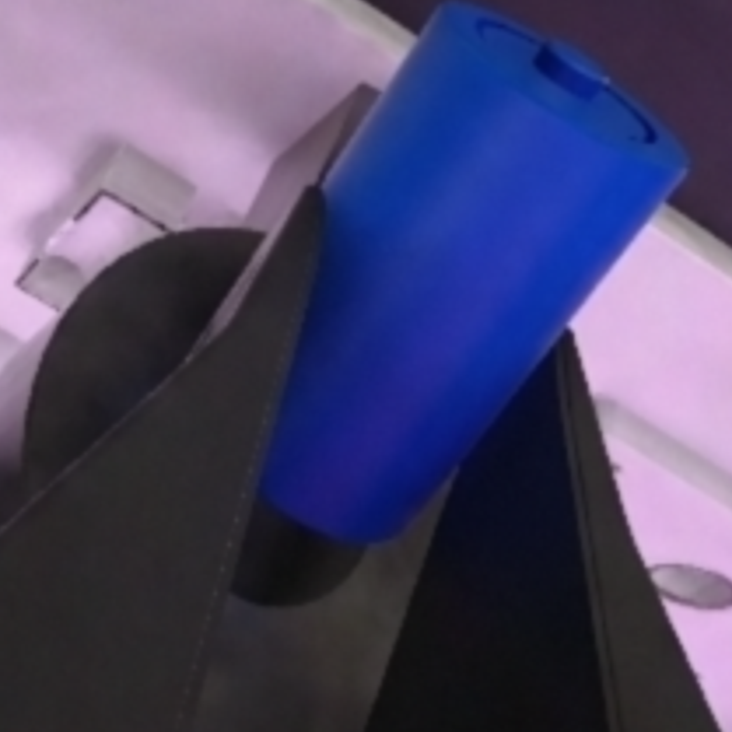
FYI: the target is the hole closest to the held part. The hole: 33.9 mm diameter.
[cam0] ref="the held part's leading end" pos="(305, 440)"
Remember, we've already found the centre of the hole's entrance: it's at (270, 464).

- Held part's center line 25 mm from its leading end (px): (409, 295)
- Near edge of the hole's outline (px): (165, 517)
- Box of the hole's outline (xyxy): [154, 338, 377, 607]
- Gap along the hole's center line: 7.5 mm
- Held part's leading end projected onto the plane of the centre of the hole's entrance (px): (277, 454)
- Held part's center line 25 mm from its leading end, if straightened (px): (418, 383)

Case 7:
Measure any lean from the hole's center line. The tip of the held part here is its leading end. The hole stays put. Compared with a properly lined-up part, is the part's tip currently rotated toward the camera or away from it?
The tip is rotated 20° toward the camera.

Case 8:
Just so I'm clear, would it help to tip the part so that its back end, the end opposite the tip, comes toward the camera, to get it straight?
Yes

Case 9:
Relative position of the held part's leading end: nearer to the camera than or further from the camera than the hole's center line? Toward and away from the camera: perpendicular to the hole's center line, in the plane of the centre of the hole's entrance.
Further

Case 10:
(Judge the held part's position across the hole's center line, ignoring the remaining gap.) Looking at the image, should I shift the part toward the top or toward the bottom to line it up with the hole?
Shift it toward the bottom of the image.

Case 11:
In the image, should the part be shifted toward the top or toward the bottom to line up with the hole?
Toward the bottom

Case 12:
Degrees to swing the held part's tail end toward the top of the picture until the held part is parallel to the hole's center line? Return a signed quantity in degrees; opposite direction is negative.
-23

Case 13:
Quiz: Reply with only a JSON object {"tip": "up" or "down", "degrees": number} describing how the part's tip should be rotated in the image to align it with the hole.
{"tip": "up", "degrees": 23}
